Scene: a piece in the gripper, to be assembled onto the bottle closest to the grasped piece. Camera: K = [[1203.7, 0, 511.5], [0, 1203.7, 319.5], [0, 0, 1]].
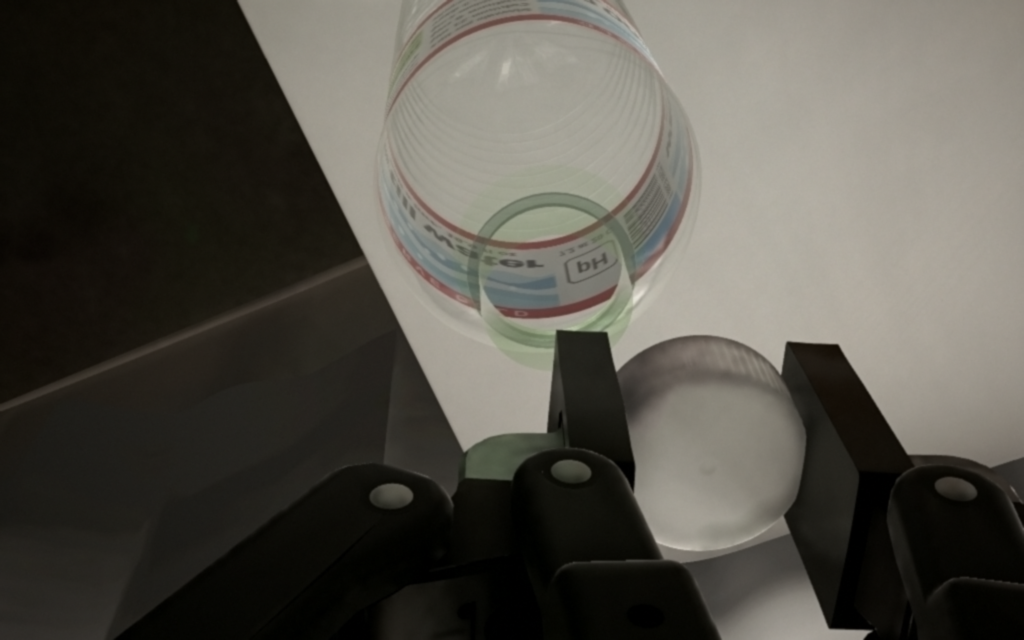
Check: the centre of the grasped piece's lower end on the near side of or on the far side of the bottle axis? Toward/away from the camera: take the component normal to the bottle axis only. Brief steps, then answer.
Leading end at (693, 425), bottle at (552, 274)
Gap along the axis ≈ 40.3 mm
Pushed straight on, it lands at (651, 294)
Its miss has a component of 42.3 px to the far side
Scale that way ≈ 5.41 px/mm
Offset = 42.3 / 5.41 = 7.8 mm
Answer: far side

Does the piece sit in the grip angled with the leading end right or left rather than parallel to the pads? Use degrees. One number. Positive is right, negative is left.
0

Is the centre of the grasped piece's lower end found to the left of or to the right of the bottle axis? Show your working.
Leading end at (693, 425), bottle at (552, 274)
Gap along the axis ≈ 40.3 mm
Pushed straight on, it lands at (651, 294)
Its miss has a component of 92.5 px right
Scale that way ≈ 6.08 px/mm
Offset = 92.5 / 6.08 = 15.2 mm
Answer: right

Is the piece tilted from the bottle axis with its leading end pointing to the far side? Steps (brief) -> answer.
If it were straight, the piece would be seen about 34° from end-on
It's seen about 30° from end-on
Its back end leans 34 - 30 = 4° to the near side, so its leading end points to the far side
Answer: yes
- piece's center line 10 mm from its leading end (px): (705, 462)
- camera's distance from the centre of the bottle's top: 19.8 cm
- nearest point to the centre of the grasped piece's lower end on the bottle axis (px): (572, 404)
